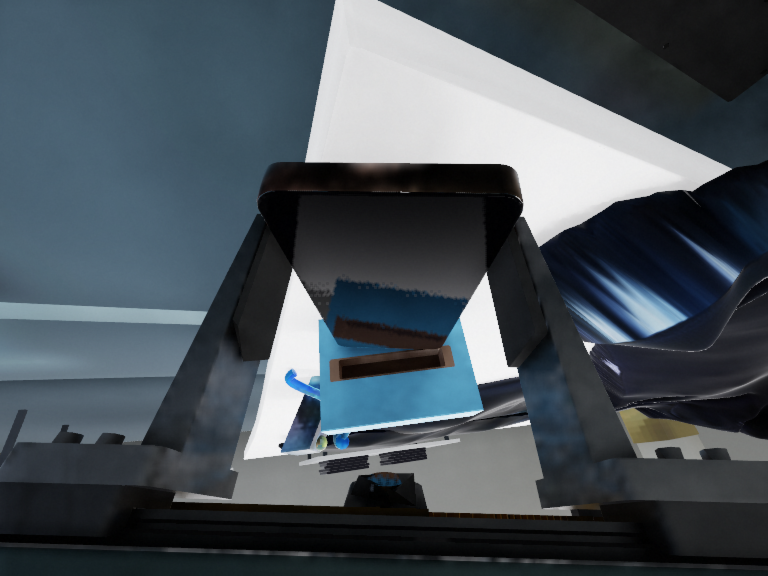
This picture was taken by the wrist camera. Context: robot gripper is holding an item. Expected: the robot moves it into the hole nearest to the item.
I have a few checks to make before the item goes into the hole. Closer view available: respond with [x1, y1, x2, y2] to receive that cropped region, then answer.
[230, 100, 580, 450]
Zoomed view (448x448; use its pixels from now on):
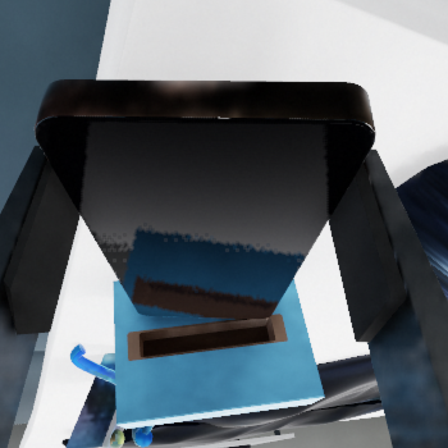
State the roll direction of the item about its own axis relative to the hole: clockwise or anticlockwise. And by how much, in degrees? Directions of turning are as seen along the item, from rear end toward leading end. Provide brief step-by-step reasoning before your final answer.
Across its leading end, its midline runs from [145, 306] to [263, 309]
Matched to the hole, that would run from [145, 315] to [262, 300]
So it's rolled about 9° clockwise
=> Clockwise, 9°
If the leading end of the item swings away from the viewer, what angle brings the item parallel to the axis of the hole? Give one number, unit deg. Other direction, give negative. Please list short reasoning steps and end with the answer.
If it were straight, the item would be seen about 19° from end-on
It's seen about 15° from end-on
Its rear end leans 19 - 15 = 4° toward the viewer, so its leading end points away from the viewer
=> -4
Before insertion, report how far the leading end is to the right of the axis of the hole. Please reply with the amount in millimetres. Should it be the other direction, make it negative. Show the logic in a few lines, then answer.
Leading end at [204, 307], hole at [207, 336]
Gap along the axis ≈ 4.3 mm
Pushed straight in, it lands at [204, 310]
Its miss has a component of 3.7 px to the left
Scale that way ≈ 1.78 px/mm
Offset = 3.7 / 1.78 = 2.1 mm
=> -2.1
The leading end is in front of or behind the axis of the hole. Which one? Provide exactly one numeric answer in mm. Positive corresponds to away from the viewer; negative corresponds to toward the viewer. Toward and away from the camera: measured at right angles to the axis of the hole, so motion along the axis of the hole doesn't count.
15.1
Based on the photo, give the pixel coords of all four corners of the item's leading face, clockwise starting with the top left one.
[146, 296], [263, 299], [264, 319], [144, 316]
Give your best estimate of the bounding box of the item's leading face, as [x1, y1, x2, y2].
[144, 296, 264, 319]
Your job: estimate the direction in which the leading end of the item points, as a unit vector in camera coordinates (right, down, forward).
[0.02, 0.42, 0.91]
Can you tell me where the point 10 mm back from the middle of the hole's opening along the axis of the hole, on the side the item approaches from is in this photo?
[207, 331]
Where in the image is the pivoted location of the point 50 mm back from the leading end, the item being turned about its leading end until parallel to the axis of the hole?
[205, 271]
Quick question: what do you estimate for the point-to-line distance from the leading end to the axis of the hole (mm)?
15.2 mm
